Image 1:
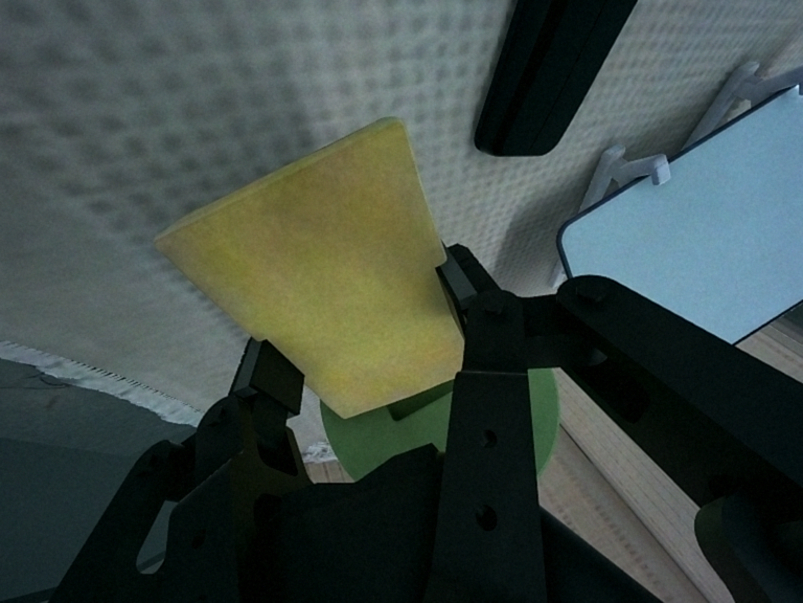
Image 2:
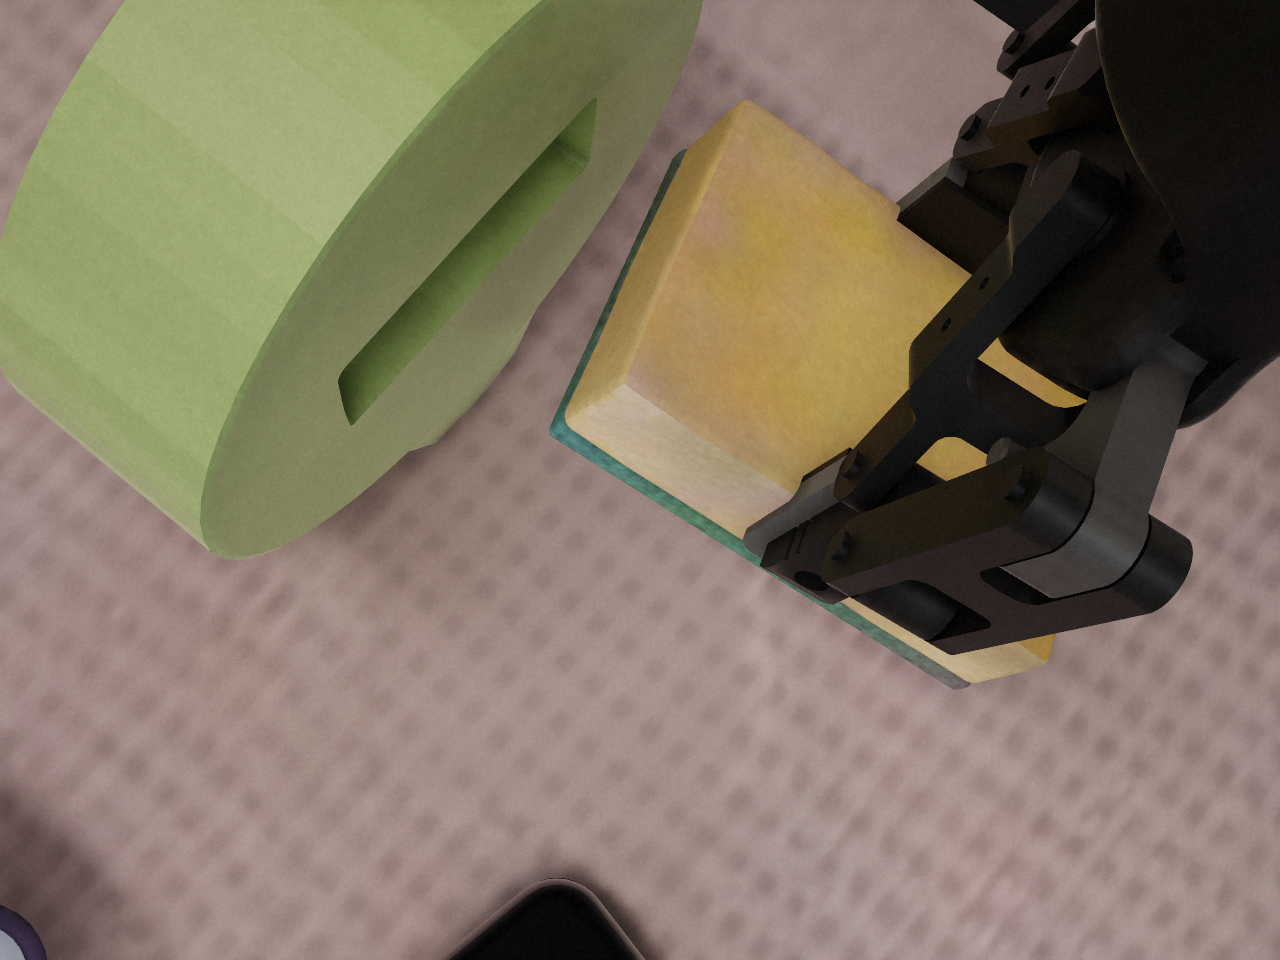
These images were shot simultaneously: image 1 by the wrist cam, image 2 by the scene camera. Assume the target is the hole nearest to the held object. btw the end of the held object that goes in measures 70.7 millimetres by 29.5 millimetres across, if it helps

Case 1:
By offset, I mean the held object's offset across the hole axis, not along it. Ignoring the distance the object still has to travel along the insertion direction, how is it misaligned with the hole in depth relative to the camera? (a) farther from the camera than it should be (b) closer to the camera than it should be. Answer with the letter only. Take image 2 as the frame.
a
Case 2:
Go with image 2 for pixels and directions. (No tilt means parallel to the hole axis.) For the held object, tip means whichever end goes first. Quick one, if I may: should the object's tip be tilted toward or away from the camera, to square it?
Away
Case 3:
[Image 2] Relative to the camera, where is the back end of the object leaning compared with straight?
Away from the camera
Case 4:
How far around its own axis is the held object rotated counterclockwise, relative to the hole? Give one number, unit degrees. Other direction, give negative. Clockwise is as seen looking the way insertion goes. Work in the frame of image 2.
-15
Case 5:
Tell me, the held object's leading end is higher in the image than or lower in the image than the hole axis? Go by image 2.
Higher
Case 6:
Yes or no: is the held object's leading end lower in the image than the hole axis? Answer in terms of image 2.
No
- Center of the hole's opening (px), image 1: [435, 370]
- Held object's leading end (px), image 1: [405, 373]
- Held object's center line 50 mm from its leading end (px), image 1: [361, 301]
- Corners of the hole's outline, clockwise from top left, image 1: [372, 375], [469, 327], [498, 365], [394, 424]
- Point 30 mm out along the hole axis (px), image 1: [440, 347]
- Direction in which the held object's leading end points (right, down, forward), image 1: [0.36, 0.72, 0.59]
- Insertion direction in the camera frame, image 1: [0.02, 0.60, 0.80]
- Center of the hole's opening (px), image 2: [471, 262]
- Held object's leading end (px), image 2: [645, 258]
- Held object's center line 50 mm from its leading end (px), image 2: [854, 400]
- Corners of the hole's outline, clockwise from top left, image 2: [598, 90], [589, 163], [349, 428], [335, 377]
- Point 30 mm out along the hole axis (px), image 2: [598, 362]
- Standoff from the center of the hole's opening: 24 mm
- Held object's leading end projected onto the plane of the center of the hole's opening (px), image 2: [545, 179]
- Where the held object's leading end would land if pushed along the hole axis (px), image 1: [406, 388]
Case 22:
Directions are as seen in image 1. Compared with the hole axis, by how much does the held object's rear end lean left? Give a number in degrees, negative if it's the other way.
22
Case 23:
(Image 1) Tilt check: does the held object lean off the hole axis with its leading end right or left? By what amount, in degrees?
Right, 22°
